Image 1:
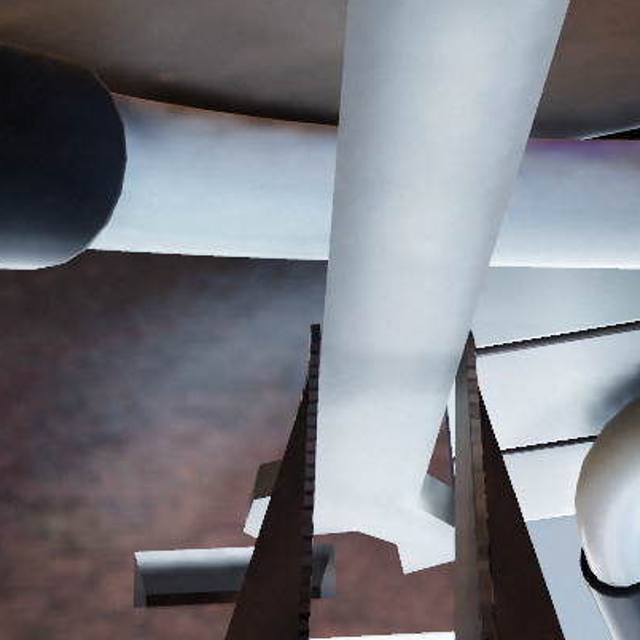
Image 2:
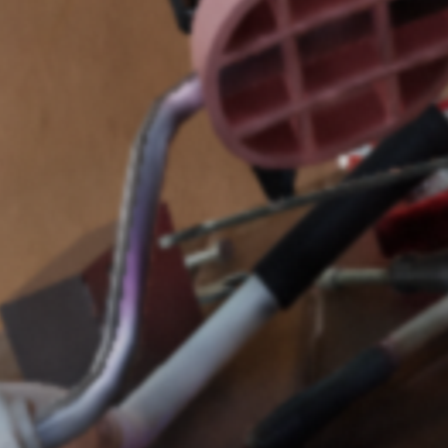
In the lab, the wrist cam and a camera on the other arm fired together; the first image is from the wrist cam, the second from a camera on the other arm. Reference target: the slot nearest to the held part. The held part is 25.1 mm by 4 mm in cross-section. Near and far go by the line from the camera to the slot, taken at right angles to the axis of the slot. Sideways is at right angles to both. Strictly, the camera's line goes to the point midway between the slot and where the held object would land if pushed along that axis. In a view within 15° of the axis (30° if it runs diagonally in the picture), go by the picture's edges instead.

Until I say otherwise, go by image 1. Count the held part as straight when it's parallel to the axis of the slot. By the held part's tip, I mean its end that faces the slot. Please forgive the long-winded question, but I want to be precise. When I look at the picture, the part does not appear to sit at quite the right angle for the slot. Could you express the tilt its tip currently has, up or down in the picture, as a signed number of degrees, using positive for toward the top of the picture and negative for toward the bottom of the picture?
-3°

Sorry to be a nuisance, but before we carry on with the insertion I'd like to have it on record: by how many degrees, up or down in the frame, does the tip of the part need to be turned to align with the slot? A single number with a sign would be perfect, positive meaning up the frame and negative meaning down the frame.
+3°

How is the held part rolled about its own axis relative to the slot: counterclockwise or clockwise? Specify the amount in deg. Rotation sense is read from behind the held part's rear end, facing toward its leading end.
Clockwise, 11°

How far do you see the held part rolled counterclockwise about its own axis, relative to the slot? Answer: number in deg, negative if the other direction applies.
-11
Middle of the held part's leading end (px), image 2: (166, 240)
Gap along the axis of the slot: 33.1 mm
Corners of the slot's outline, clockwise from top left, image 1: (134, 552), (333, 543), (336, 597), (133, 607)
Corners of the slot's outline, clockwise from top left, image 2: (106, 267), (135, 241), (141, 258), (111, 284)
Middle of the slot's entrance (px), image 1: (235, 575)
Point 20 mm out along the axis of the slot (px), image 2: (159, 248)
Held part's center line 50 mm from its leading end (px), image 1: (388, 379)
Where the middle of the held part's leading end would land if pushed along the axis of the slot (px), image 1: (330, 605)
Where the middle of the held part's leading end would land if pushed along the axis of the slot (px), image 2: (106, 264)

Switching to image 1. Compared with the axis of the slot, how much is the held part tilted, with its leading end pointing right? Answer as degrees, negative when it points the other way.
+1

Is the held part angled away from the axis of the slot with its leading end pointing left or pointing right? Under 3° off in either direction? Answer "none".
none
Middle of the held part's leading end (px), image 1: (350, 550)

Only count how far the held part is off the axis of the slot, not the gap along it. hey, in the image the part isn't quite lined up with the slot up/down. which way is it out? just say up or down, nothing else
down

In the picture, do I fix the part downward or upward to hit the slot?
Fix it upward in the picture.

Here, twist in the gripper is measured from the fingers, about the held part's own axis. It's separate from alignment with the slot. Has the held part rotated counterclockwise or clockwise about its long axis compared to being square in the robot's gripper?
Clockwise
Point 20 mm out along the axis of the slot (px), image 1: (236, 540)
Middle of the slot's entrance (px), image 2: (123, 262)
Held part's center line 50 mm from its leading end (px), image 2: (266, 210)
